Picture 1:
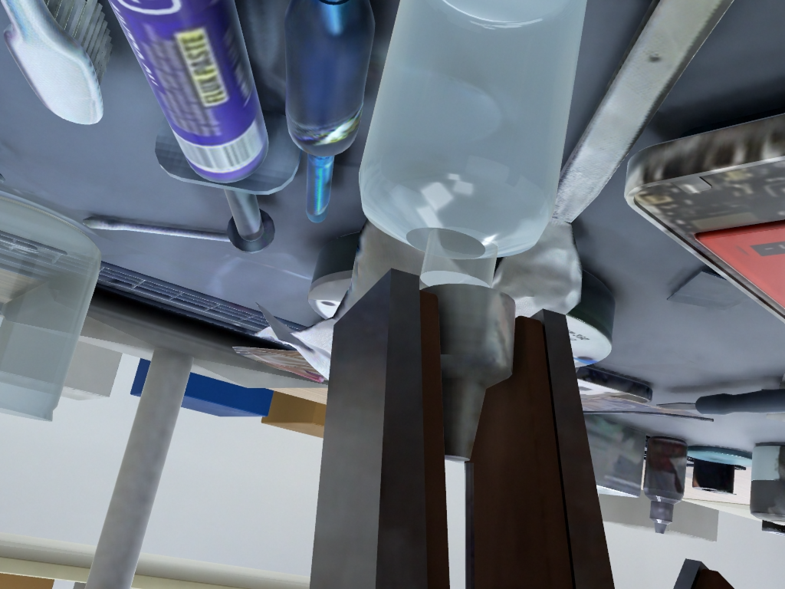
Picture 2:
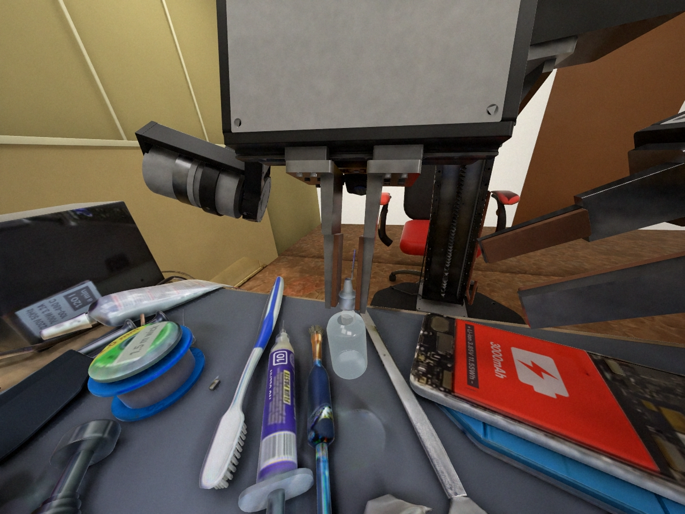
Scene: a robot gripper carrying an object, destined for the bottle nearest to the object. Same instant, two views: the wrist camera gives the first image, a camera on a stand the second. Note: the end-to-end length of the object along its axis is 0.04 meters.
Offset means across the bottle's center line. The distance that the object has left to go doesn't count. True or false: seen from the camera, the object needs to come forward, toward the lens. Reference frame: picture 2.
True
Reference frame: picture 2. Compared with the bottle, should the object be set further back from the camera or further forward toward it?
Further forward
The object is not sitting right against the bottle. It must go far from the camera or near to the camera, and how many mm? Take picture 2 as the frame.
Near to the camera, by 4.2 mm.
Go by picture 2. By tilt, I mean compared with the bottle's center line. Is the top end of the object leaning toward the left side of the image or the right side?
Right side
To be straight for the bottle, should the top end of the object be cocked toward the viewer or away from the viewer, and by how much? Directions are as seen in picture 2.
Toward the viewer, 5°
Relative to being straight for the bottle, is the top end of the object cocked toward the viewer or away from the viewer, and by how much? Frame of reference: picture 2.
Away from the viewer, 5°
